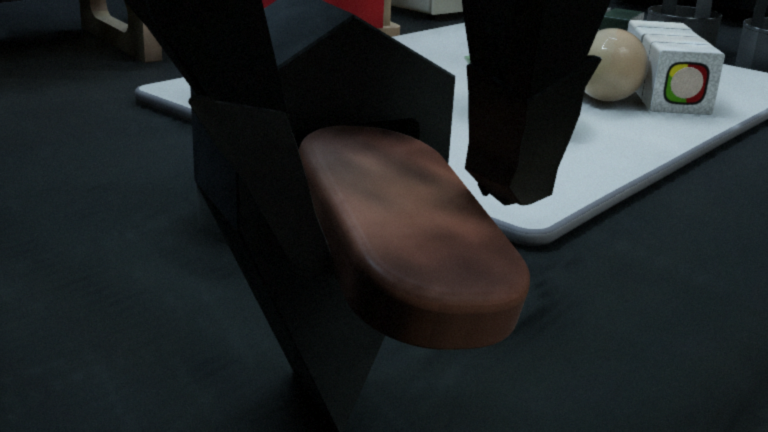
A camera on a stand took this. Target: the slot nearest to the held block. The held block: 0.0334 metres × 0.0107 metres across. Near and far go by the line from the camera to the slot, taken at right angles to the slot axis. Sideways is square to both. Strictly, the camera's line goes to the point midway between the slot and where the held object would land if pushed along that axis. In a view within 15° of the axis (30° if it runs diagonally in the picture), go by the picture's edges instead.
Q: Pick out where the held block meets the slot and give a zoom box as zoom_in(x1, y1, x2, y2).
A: zoom_in(200, 0, 620, 420)
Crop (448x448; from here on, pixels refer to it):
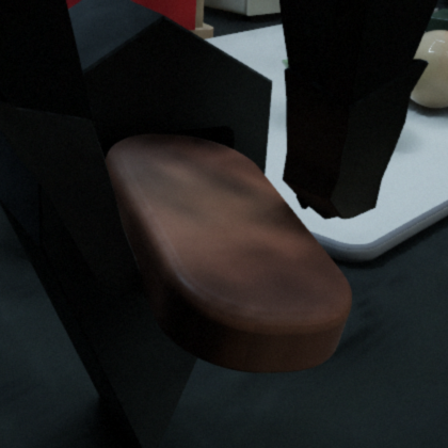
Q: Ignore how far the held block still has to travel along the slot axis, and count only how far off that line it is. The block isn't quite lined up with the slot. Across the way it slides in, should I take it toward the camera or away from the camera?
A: away
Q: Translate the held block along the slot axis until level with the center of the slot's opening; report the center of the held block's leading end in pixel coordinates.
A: (159, 151)
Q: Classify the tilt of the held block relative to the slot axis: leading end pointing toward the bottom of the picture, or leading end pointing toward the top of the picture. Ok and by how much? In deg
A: up, 11 deg
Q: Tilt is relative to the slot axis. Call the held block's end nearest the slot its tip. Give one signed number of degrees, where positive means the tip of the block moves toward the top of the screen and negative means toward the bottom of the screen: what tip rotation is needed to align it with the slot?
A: -11
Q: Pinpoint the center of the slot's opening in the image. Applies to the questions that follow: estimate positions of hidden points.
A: (160, 162)
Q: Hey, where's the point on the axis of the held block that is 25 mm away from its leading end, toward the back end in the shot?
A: (200, 212)
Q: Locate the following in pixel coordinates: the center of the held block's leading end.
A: (162, 153)
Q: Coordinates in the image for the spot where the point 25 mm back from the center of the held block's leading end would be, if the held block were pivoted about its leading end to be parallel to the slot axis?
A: (218, 193)
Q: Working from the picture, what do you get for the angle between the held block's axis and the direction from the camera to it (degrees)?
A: 33 deg
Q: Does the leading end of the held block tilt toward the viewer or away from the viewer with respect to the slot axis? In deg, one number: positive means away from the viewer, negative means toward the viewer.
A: 1
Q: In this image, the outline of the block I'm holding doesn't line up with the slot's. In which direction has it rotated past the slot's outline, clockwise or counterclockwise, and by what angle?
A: Clockwise, 7°.
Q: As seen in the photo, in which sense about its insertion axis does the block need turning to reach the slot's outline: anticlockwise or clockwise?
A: anticlockwise
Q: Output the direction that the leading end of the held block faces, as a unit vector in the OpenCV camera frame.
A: [-0.32, -0.52, 0.79]
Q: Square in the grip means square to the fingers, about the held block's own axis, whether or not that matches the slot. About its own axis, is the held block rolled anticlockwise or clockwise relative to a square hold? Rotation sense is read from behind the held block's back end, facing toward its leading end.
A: clockwise
